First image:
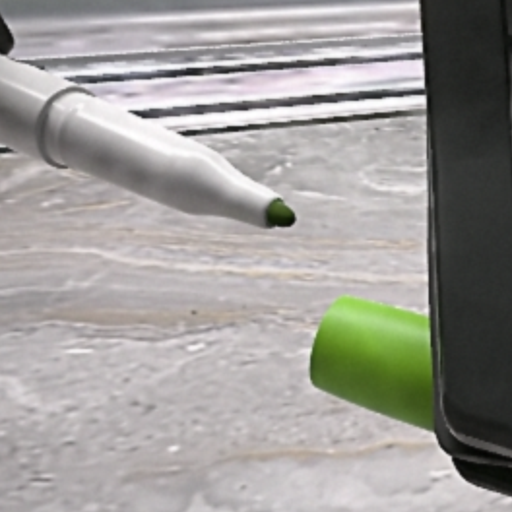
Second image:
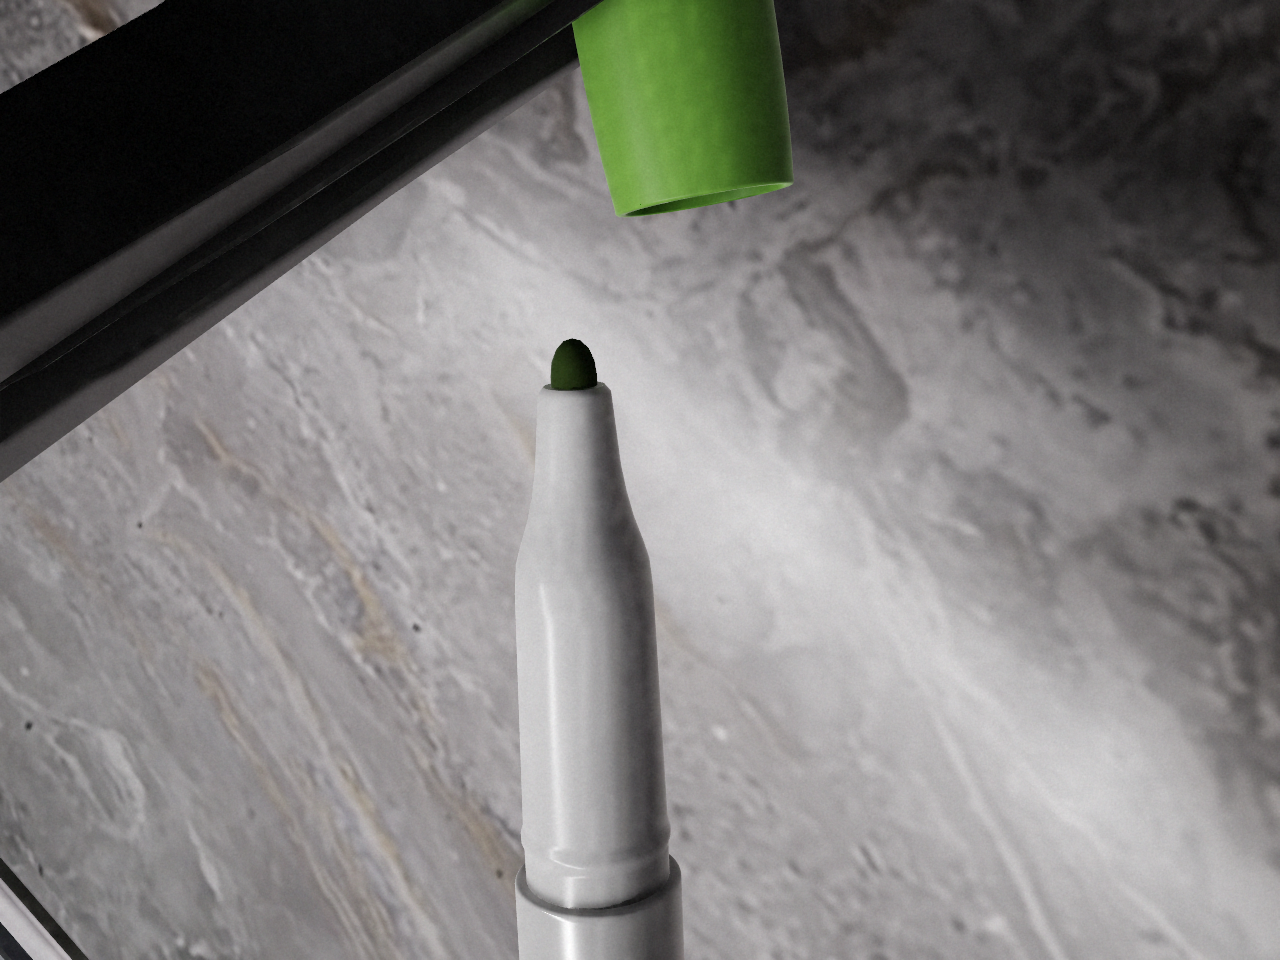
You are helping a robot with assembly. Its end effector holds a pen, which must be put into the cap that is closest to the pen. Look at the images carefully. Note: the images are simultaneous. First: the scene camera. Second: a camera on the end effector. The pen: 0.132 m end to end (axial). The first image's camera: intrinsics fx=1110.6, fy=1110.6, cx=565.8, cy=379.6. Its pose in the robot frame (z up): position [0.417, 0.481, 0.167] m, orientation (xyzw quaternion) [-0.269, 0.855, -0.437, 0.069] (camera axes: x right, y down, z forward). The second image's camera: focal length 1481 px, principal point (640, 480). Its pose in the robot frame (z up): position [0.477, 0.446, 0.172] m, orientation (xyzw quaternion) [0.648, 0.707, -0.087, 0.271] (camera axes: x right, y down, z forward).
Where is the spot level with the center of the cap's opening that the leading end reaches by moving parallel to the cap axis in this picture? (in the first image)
(350, 238)

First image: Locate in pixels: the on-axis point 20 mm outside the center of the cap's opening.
(171, 289)

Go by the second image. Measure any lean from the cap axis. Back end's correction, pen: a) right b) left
a

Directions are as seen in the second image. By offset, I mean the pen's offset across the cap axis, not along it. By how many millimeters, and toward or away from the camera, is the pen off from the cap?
8 mm toward the camera.

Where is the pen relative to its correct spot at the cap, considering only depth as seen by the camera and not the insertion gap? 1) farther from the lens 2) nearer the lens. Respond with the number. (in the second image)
2

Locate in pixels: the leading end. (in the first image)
(294, 221)

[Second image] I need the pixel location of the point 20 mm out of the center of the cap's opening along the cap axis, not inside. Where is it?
(762, 524)

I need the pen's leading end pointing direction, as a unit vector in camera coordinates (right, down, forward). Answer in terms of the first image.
[0.88, 0.38, -0.29]

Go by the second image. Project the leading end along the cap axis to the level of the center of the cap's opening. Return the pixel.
(549, 219)

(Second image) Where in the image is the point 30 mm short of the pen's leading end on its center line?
(596, 837)

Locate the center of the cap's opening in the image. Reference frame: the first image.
(332, 341)

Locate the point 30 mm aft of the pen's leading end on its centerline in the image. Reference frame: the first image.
(86, 134)

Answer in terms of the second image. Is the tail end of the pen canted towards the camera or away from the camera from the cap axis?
away

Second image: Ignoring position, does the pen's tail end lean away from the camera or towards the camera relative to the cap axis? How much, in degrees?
away, 6.5°

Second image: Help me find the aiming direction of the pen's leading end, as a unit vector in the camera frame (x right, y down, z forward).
[-0.04, -0.97, -0.22]

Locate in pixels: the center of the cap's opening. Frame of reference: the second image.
(705, 200)

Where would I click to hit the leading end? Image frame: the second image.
(571, 338)
